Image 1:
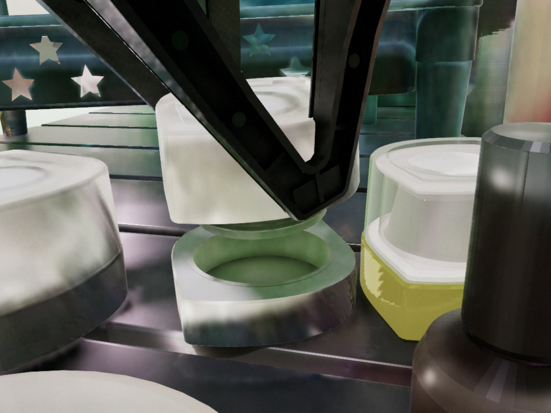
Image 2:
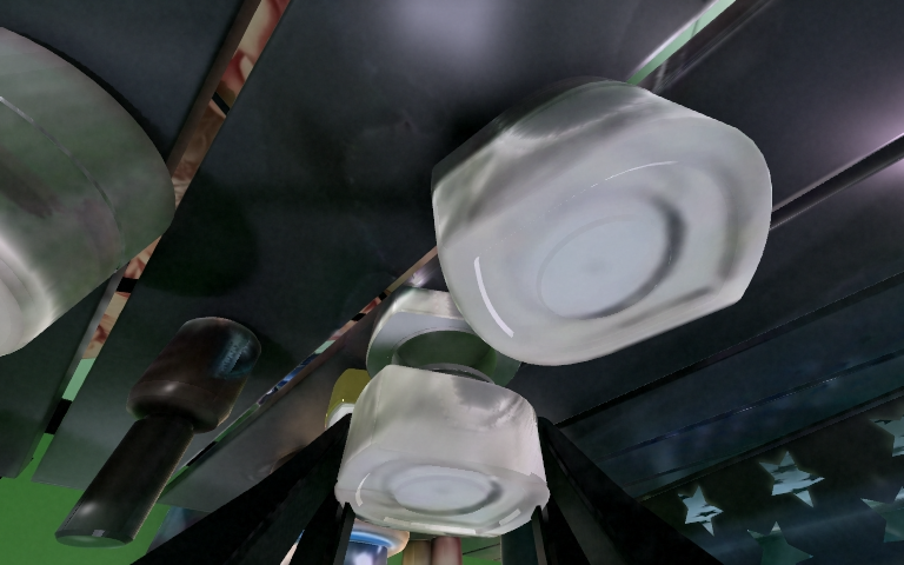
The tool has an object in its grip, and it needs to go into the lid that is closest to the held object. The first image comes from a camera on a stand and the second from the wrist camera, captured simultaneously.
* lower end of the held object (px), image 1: (260, 208)
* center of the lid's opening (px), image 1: (261, 250)
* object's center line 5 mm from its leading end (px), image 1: (259, 191)
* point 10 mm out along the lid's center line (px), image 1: (260, 216)
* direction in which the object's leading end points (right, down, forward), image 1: [0.05, 0.91, 0.42]
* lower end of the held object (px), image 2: (444, 398)
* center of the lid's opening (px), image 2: (444, 366)
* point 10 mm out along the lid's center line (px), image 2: (445, 391)
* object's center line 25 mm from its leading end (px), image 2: (441, 482)
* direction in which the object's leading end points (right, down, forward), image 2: [0.01, -0.58, 0.81]
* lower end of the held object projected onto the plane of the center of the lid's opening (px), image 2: (443, 366)
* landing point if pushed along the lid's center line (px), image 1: (262, 250)
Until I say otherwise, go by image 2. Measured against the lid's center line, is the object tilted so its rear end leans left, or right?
left
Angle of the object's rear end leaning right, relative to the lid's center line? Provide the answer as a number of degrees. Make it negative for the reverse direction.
-3.8
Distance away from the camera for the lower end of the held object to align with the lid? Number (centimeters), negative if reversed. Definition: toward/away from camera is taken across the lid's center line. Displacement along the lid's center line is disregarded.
-0.01
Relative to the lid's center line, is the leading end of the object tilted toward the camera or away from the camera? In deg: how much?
away, 4.0°
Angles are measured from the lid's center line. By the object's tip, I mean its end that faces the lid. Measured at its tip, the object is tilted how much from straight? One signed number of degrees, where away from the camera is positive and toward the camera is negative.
+4.0°
